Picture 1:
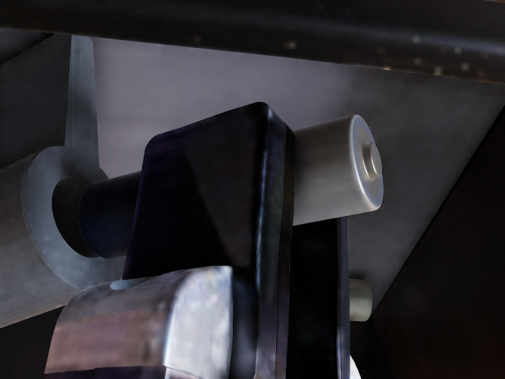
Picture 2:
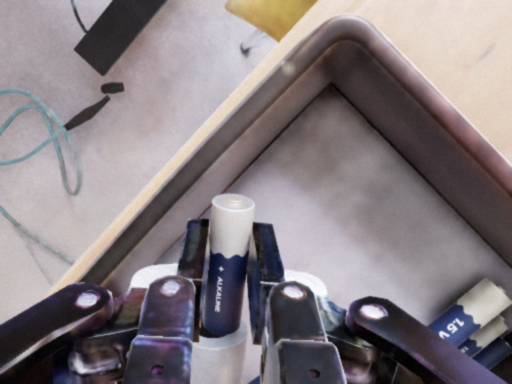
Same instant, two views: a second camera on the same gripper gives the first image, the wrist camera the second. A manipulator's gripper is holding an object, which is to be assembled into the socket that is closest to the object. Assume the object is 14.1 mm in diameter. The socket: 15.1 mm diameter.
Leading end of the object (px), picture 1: (105, 220)
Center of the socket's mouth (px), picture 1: (83, 216)
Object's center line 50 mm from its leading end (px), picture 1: (374, 160)
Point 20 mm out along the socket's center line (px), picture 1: (177, 177)
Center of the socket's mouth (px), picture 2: (211, 327)
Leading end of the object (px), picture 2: (221, 322)
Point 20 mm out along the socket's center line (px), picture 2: (216, 276)
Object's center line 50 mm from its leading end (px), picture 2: (233, 199)
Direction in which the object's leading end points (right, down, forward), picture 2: [-0.11, 0.92, 0.37]
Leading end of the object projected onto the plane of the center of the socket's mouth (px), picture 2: (221, 327)
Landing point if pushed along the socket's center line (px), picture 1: (96, 223)

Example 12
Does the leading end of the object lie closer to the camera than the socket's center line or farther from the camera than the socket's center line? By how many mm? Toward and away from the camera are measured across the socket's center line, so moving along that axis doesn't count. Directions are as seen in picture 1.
Farther, 3 mm

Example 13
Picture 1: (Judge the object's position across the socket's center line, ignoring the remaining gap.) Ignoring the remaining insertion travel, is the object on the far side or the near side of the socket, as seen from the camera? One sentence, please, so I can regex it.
It is on the far side.

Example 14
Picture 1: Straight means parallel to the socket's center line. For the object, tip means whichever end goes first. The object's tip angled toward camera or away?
away

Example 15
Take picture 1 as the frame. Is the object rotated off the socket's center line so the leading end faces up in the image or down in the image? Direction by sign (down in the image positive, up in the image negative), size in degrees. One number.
-7

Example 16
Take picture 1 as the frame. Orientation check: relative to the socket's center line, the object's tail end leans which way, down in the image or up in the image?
Down

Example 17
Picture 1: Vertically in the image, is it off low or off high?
Low

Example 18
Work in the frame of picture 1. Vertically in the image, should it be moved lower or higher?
Higher
